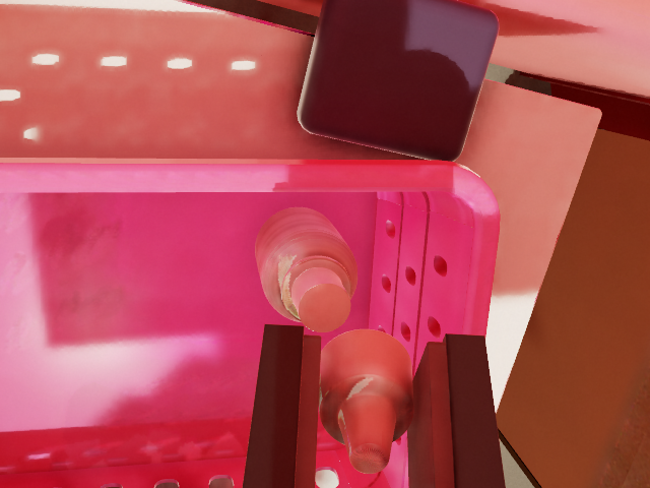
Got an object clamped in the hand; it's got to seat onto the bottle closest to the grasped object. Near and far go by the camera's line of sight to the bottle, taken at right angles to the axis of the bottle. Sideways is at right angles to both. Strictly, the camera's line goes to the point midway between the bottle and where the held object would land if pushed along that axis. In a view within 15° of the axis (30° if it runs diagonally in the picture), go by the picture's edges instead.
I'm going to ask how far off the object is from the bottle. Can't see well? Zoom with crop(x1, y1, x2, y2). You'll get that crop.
crop(250, 190, 540, 480)
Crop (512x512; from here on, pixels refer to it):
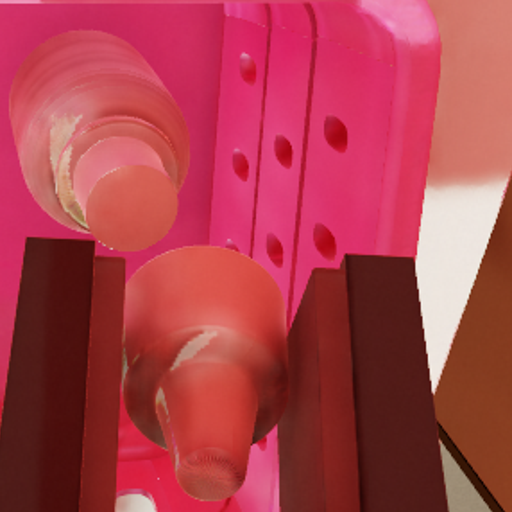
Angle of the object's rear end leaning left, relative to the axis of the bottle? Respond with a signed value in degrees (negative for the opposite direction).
13
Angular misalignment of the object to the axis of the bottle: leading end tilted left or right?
Right
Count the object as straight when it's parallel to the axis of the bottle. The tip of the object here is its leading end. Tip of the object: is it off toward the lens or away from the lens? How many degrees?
Toward the lens, 3°
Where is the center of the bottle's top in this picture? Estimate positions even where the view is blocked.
[132, 208]
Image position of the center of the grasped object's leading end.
[200, 313]
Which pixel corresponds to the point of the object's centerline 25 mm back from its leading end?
[210, 474]
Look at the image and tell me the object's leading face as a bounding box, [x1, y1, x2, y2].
[117, 242, 284, 379]
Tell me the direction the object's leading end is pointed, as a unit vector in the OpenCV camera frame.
[0.01, -0.45, 0.89]
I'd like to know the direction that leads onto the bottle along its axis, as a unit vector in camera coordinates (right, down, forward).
[-0.19, -0.32, 0.93]
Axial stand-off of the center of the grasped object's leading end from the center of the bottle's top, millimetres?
31 mm
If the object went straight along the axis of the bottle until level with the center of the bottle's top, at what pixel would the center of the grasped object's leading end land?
[146, 203]
